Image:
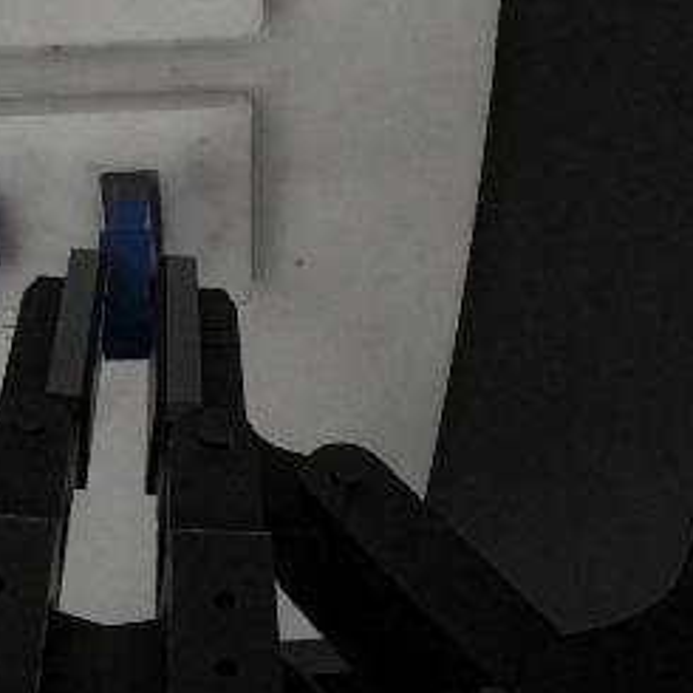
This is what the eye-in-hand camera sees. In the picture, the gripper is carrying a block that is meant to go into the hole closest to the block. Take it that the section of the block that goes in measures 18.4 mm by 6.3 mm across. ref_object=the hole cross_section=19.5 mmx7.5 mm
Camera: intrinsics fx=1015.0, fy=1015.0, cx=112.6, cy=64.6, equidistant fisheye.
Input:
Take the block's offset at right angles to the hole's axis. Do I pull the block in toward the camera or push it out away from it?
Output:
Push it out away from the camera, 8 mm.

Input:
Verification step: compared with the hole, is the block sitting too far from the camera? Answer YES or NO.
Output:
NO

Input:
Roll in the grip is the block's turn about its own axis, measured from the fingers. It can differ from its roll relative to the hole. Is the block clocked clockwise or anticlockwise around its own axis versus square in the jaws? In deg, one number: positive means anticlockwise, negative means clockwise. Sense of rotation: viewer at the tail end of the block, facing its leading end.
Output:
9

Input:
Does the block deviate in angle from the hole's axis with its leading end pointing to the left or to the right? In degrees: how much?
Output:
1 degree right

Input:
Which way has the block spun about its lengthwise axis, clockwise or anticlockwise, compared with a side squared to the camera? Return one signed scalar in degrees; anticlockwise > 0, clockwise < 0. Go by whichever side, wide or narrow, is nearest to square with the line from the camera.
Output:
9

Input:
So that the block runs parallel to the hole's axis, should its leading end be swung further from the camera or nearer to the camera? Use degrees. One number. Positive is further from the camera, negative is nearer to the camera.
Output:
5

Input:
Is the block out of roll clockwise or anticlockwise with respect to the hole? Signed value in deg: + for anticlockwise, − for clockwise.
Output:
2
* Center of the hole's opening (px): [133, 219]
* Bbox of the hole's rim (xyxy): [111, 180, 153, 257]
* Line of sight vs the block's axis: 42 degrees
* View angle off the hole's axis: 36 degrees
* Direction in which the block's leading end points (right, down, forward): [0.07, -0.53, 0.84]
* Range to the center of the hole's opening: 21.0 cm

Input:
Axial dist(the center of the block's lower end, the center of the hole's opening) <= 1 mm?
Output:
No
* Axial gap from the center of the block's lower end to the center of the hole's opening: 17 mm
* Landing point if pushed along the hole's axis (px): [138, 186]
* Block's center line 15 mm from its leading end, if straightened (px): [131, 287]
